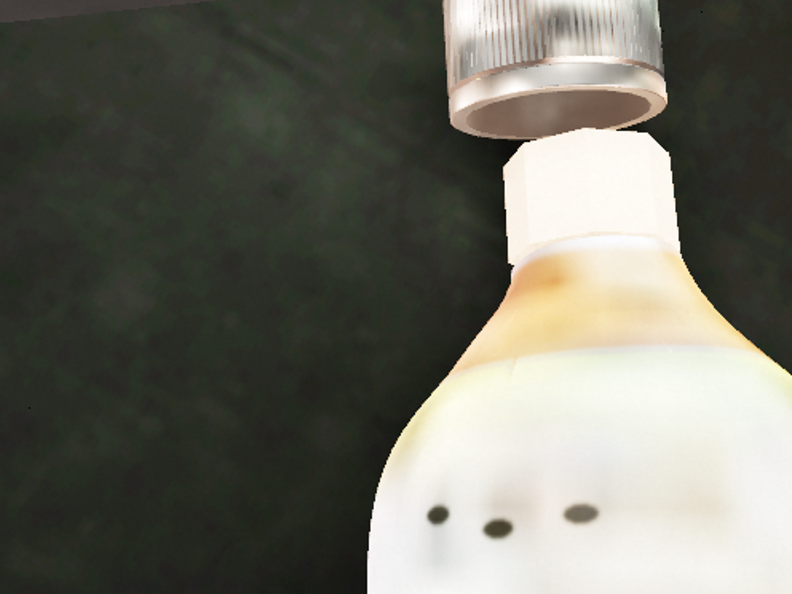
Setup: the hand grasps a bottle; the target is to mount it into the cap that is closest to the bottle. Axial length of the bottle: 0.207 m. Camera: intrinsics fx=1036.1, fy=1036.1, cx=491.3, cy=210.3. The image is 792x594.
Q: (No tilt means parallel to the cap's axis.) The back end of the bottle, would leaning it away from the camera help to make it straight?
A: Yes
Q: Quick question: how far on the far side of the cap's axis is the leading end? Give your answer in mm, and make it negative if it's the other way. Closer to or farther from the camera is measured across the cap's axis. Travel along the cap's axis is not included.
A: +11.4
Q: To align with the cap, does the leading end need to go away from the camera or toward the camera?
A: toward
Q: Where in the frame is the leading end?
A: (585,160)
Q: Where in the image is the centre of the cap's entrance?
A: (558,114)
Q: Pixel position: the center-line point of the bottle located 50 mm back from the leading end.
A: (614,499)
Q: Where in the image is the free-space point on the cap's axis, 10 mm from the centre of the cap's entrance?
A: (563,183)
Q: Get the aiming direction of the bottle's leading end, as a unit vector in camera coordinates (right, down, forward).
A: [-0.05, -0.95, 0.31]
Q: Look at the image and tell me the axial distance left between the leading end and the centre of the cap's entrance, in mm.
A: 4.9 mm
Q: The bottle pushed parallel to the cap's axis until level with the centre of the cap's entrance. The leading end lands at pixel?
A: (583,128)
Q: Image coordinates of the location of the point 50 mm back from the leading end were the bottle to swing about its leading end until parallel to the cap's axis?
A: (612,496)
